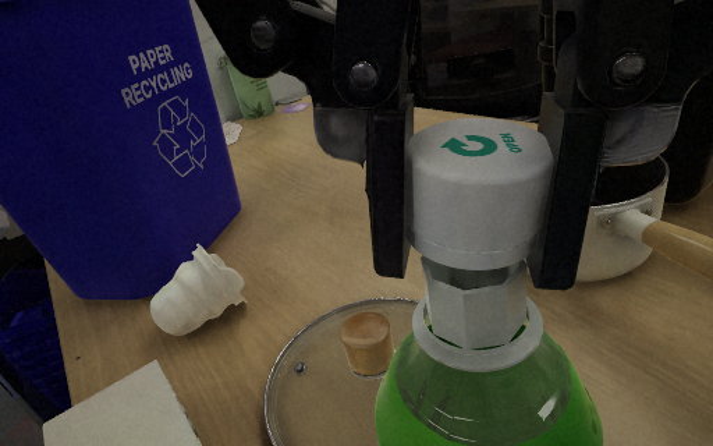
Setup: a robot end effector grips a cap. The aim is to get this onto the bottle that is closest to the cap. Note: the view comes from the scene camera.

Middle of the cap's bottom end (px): (469, 228)
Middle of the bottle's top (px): (470, 260)
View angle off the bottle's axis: 54°
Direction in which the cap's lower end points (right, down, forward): [0.07, 0.82, 0.57]
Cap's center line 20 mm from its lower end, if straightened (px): (464, 145)
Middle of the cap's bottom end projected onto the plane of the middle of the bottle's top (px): (471, 260)
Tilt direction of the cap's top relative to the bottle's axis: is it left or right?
Right
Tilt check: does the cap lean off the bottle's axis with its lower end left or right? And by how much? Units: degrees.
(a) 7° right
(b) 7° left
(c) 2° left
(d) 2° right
b
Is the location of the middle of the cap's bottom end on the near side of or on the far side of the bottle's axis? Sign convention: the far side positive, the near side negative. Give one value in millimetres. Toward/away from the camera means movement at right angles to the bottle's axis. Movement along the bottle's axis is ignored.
+0.2
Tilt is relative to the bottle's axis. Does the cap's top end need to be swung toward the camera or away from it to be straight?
The top end needs to be swung away from the camera.
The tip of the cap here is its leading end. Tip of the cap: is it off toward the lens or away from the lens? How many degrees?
Away from the lens, 4°
